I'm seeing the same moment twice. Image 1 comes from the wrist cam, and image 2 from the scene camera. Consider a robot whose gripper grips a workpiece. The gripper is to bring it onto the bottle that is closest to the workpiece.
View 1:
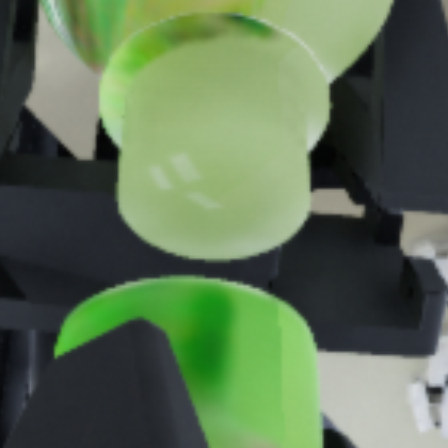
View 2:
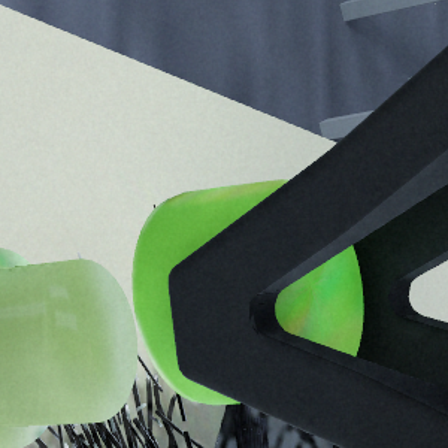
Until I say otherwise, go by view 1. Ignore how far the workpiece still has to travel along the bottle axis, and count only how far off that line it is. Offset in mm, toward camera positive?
-3.0 mm

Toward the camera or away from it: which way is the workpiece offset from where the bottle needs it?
Away

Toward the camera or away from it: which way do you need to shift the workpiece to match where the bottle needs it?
Toward

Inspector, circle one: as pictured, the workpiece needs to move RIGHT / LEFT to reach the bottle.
Right

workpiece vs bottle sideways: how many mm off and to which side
3.0 mm, left

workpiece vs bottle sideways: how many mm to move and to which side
3.0 mm, right

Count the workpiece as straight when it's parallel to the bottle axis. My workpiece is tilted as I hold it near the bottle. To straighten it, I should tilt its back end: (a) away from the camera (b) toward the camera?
b

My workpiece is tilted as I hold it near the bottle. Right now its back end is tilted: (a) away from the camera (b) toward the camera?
a
